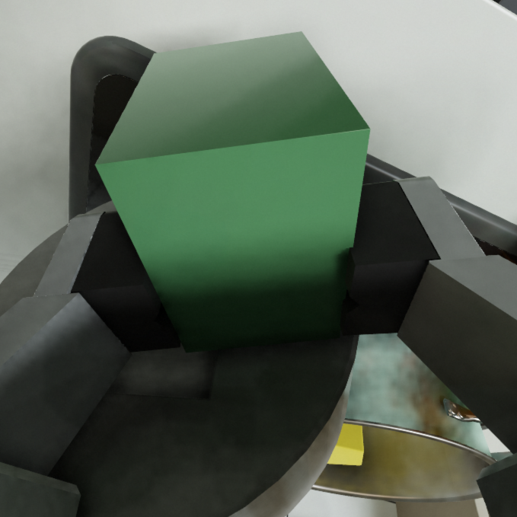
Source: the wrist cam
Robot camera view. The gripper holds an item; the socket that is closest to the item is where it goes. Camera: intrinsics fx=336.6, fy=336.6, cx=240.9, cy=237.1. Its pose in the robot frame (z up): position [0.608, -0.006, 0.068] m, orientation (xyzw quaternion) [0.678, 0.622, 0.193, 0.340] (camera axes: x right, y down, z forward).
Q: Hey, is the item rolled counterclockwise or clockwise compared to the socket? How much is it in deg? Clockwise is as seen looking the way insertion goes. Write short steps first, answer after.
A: Across its leading end, its midline runs from (193, 270) to (317, 256)
Matched to the socket, that would run from (194, 263) to (318, 264)
So it's rolled about 9° counterclockwise
So: 9 degrees counterclockwise
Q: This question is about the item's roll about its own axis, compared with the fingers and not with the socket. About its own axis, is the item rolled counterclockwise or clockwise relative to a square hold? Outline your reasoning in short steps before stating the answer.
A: Across its leading end, its midline runs from (193, 270) to (317, 256)
Square in the fingers, that would run from (193, 269) to (317, 258)
So it's rolled about 2° counterclockwise
So: counterclockwise
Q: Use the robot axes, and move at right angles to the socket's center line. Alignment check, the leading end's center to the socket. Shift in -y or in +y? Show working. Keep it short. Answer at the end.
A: Move right ≈ -21.2 mm, along [0.00, 0.88, -0.48]
Move away from the camera ≈ 3.9 mm, along [0.00, -0.48, -0.88]
y: -21.2 × 0.88 + 3.9 × -0.48 = -20.5 mm
So: -y
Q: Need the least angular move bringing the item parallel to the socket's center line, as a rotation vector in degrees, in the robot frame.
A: [0, 1, 2]
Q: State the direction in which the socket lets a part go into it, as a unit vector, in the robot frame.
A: [1.00, 0.00, 0.00]
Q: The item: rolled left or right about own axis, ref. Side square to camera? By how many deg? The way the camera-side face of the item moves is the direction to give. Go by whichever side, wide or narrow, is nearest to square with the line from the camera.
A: 2 degrees left
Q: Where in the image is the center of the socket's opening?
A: (156, 289)
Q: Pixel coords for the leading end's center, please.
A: (254, 263)
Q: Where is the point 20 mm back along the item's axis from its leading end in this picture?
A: (243, 184)
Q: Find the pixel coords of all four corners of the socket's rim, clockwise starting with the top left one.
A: (124, 223), (241, 219), (209, 399), (36, 387)
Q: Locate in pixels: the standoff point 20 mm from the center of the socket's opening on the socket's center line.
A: (118, 218)
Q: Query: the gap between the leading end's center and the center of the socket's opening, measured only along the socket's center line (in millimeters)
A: 1.3
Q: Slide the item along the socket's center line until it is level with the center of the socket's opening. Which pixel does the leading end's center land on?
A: (255, 267)
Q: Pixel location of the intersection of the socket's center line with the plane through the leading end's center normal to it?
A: (154, 285)
